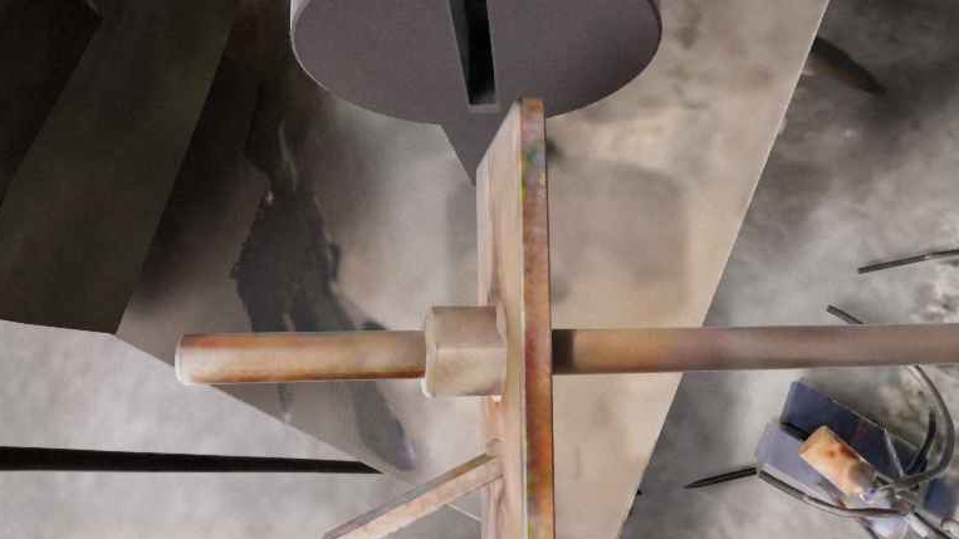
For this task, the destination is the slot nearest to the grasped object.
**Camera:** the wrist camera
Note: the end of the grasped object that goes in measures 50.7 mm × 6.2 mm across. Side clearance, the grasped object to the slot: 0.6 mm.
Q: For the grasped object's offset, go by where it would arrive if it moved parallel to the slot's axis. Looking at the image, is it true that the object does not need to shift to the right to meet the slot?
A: Yes
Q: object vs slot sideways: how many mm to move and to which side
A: 6.3 mm, left
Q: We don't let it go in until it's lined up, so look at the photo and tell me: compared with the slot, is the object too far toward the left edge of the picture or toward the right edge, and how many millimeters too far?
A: Toward the right edge, 6.3 mm
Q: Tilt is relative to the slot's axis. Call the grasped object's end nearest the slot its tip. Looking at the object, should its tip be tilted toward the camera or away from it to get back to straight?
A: away
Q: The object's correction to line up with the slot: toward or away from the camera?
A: Toward
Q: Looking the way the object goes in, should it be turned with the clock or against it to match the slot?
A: Against it
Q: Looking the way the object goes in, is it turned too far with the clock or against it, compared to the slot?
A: With it
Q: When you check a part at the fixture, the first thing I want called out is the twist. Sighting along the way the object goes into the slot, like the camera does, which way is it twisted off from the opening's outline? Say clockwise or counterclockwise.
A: clockwise
